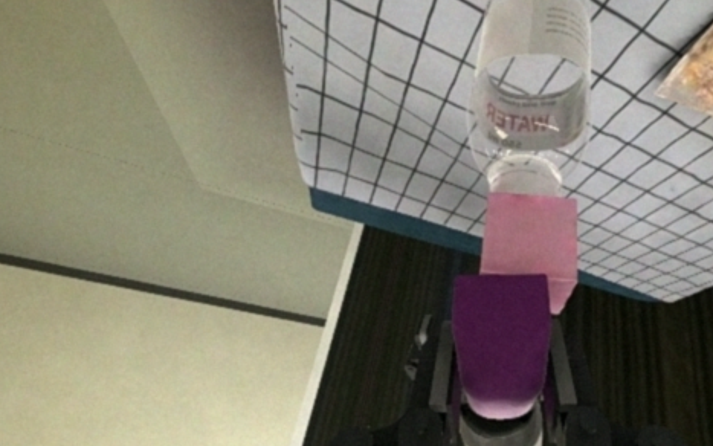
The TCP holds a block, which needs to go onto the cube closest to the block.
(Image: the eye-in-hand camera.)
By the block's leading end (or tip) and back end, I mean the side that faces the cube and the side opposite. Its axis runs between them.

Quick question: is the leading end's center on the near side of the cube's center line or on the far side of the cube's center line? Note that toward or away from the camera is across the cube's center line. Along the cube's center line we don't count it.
Far side
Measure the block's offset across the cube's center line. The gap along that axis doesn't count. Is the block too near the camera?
No
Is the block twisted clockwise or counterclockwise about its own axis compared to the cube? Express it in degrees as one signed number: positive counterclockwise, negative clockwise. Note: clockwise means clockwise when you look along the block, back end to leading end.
+1
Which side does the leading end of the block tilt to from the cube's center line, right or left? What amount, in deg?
7° left
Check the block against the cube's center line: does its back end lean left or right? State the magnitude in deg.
7° right
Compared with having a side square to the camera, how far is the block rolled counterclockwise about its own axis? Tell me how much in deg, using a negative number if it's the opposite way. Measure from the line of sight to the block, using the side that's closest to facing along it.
-1
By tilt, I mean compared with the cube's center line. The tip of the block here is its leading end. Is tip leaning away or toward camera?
away
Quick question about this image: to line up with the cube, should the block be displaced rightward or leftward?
It should be displaced rightward.
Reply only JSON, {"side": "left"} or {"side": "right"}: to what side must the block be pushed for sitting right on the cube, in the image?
{"side": "right"}
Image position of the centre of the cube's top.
[523, 296]
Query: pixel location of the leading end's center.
[500, 311]
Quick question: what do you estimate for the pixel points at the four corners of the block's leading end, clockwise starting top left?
[453, 274], [549, 272], [533, 337], [467, 338]
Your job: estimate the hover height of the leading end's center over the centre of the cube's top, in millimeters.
4
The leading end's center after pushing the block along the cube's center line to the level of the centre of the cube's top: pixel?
[501, 301]
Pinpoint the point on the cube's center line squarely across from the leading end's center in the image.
[523, 306]
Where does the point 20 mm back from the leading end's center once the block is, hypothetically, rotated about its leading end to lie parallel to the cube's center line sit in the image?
[495, 361]
